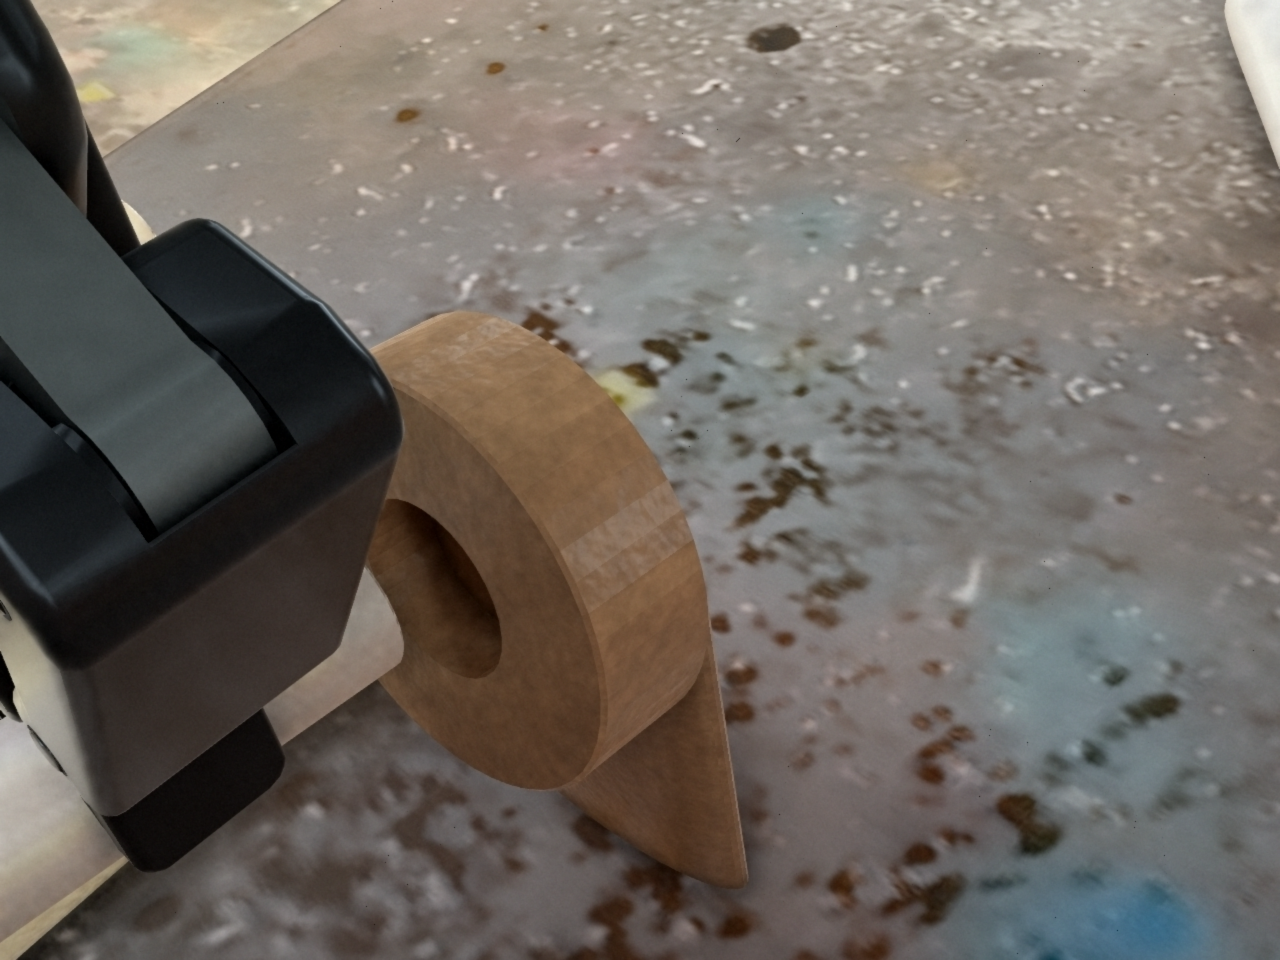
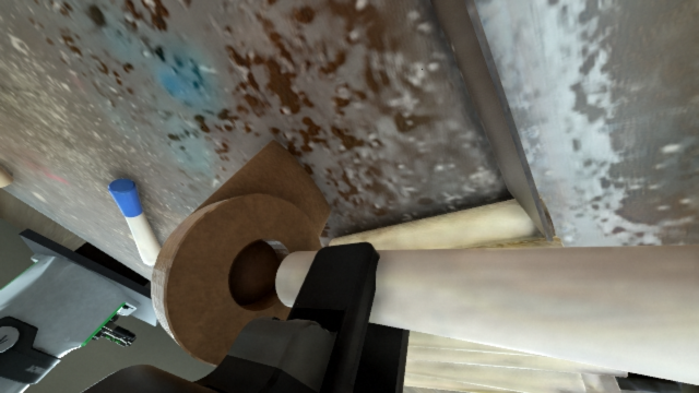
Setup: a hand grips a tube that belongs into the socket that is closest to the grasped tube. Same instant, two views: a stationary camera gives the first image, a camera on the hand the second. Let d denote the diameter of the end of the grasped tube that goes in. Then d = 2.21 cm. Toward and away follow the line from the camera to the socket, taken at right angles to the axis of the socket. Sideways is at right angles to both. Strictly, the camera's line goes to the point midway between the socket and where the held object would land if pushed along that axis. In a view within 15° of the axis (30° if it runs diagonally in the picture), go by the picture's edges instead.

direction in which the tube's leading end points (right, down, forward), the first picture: [0.71, -0.49, 0.50]

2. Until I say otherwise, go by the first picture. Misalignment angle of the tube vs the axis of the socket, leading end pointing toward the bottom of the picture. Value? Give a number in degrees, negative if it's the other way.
-1

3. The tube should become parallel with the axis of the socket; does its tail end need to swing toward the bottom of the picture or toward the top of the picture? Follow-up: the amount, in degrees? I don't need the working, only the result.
up, 1°
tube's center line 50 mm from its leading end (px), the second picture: (410, 287)
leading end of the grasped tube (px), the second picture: (297, 278)

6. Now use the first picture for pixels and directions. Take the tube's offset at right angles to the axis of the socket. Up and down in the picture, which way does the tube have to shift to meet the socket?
Down

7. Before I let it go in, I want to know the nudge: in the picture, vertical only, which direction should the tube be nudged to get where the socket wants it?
Down
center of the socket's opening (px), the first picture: (431, 590)
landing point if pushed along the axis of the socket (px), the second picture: (291, 277)
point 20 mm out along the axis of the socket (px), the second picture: (294, 278)
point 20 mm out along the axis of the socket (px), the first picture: (309, 668)
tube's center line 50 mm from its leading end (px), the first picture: (21, 815)

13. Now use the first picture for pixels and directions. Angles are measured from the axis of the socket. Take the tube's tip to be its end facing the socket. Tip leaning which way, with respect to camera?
Toward the camera.

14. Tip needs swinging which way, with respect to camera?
Away from the camera.
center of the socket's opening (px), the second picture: (264, 273)
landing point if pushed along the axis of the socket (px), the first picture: (378, 581)

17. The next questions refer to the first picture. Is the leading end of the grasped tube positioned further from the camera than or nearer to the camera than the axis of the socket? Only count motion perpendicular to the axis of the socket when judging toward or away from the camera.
further

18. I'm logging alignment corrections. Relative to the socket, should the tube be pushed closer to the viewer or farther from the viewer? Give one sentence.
It should be pushed closer to the viewer.
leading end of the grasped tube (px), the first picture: (354, 596)

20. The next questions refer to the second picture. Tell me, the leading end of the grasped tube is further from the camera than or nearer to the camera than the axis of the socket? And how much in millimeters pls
further, 13.0 mm
